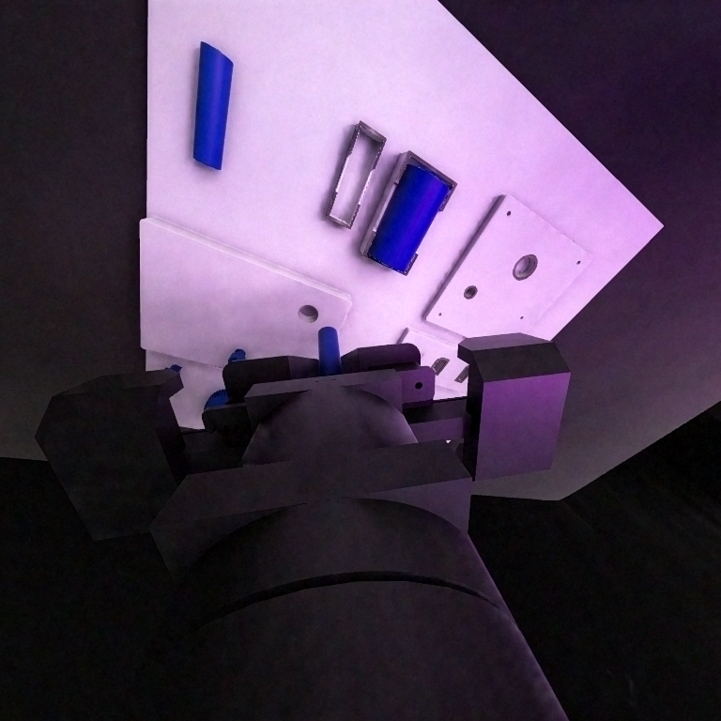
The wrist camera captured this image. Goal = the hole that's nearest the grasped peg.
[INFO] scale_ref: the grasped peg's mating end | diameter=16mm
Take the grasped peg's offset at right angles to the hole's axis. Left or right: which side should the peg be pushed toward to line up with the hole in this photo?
left

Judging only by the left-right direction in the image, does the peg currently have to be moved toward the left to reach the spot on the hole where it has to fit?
Yes

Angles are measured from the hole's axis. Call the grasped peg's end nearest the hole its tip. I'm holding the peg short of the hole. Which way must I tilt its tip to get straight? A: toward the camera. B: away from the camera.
B

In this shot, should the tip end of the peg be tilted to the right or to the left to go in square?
It should be tilted to the right.

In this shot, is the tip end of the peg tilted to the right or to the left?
It's tilted to the left.

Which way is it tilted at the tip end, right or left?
left

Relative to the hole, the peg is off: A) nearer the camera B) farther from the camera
B

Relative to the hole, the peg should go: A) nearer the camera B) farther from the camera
A
